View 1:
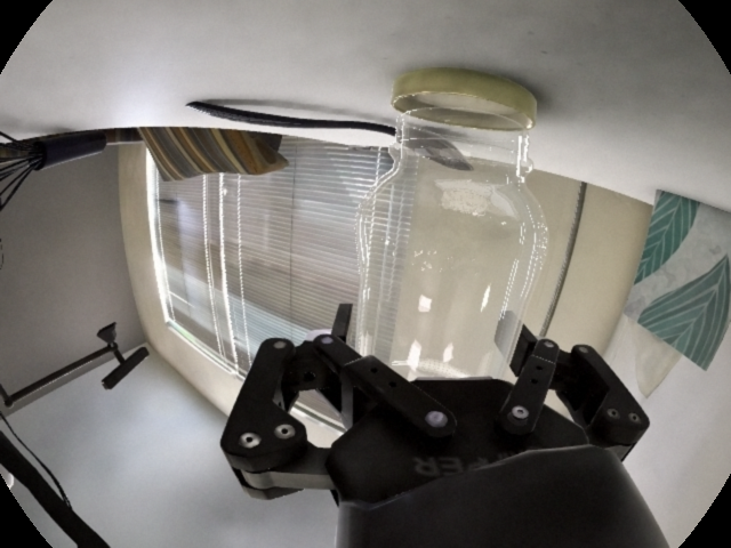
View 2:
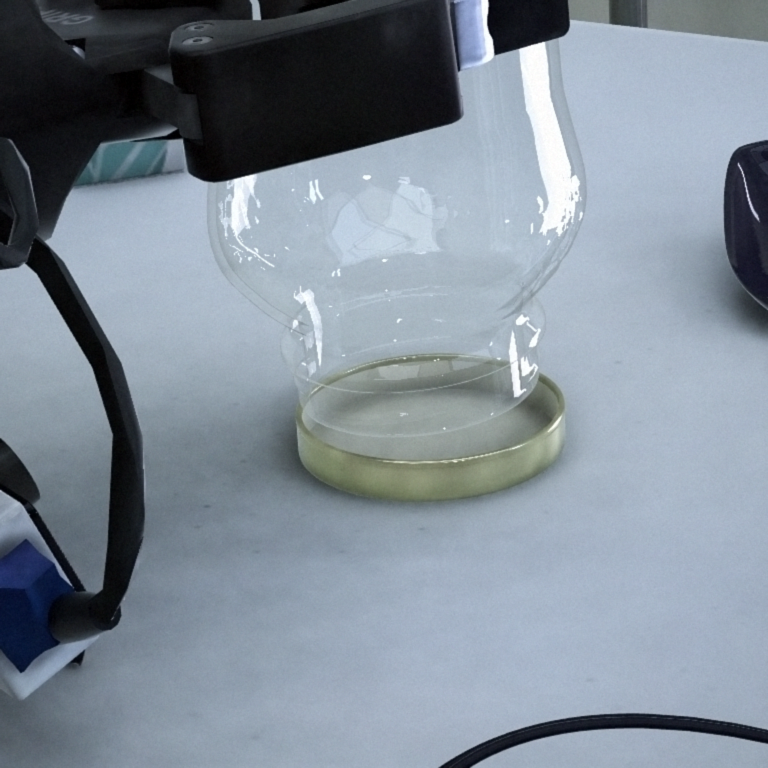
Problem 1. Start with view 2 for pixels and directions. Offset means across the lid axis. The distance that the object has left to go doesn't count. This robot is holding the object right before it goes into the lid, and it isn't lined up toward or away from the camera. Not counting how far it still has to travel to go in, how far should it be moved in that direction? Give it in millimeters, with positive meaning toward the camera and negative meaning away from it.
-2 mm
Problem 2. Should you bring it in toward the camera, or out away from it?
Out away from it
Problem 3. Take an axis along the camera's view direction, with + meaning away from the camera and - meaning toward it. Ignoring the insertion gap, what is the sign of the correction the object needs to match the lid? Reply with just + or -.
+
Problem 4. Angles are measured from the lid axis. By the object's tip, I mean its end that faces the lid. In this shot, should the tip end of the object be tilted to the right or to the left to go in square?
It should be tilted to the left.
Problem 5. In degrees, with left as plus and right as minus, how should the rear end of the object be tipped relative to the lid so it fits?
-4°
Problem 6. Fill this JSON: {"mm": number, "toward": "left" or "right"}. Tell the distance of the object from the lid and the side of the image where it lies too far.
{"mm": 2, "toward": "left"}
